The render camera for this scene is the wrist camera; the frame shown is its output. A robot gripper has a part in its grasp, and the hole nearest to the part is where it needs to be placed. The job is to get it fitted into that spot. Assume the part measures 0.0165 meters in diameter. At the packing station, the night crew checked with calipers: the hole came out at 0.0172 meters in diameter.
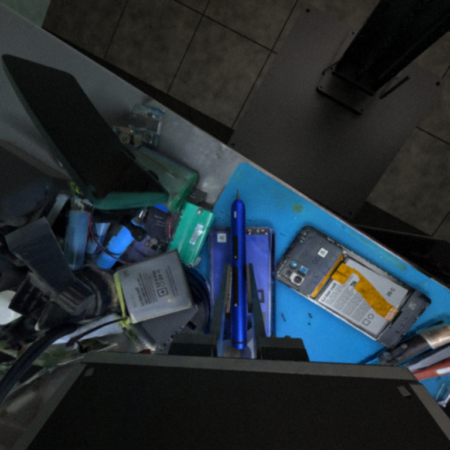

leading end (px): (239, 346)
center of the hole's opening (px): (231, 352)
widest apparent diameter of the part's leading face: 16 px
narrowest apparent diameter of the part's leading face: 8 px
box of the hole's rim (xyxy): [222, 346, 240, 359]
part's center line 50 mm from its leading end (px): (238, 294)
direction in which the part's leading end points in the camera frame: [0.00, 0.99, -0.12]
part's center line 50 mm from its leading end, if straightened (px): (238, 298)
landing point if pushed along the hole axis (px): (239, 350)
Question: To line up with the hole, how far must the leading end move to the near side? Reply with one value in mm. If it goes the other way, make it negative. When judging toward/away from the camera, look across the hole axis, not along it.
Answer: 3.9
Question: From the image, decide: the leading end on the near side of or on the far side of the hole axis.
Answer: far side
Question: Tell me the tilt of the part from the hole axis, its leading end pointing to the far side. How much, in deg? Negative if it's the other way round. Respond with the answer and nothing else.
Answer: -12.7
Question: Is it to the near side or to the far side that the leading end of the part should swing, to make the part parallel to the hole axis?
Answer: far side
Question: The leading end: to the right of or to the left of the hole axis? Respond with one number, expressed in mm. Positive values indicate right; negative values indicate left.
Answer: 7.8
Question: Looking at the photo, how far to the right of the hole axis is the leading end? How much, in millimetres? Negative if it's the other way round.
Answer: 7.8
